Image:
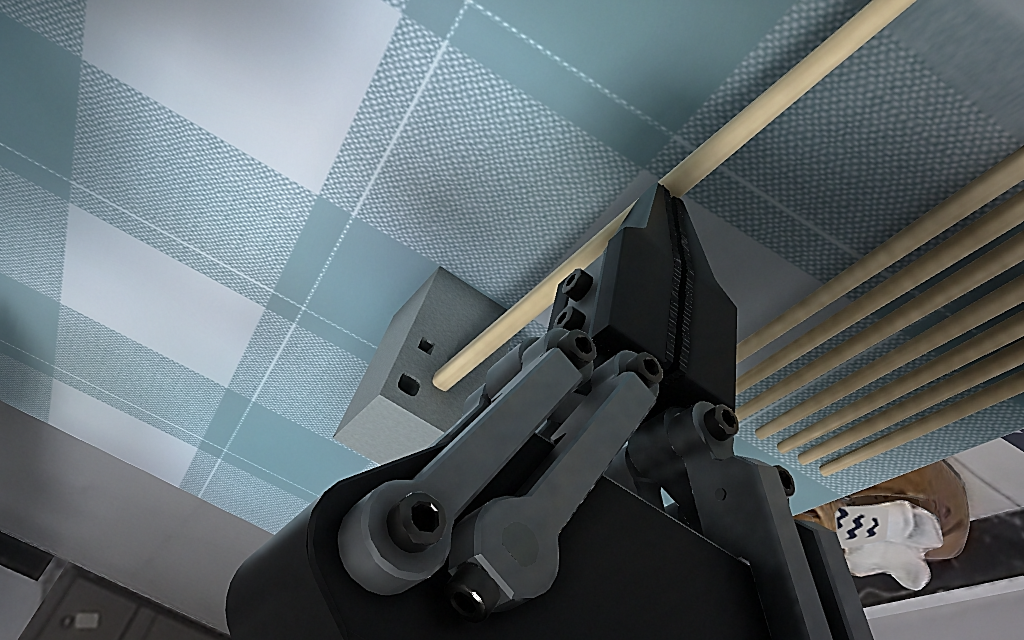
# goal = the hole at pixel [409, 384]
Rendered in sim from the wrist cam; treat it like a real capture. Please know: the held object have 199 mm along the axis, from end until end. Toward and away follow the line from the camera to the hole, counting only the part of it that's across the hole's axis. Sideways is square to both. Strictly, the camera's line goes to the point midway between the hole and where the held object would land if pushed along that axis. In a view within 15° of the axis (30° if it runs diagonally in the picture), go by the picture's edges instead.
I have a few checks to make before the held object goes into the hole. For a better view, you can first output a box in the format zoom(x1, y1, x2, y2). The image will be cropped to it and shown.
zoom(370, 290, 500, 420)
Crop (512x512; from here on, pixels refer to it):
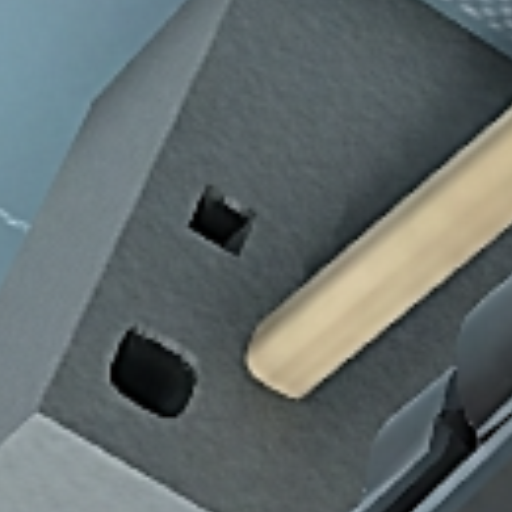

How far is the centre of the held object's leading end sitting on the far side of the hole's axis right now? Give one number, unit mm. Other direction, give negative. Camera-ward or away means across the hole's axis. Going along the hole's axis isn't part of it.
8.1

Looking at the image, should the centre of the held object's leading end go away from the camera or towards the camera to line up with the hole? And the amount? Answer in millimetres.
Towards, 8.1 mm

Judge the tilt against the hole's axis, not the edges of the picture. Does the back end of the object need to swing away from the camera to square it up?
No

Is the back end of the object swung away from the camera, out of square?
Yes
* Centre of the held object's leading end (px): (278, 362)
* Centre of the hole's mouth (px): (155, 371)
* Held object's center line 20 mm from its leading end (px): (421, 241)
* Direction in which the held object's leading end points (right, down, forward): [-0.57, 0.48, 0.66]
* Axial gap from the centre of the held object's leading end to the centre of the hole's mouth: 1.4 mm
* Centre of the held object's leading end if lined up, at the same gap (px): (163, 364)
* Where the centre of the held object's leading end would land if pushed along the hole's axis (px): (269, 369)
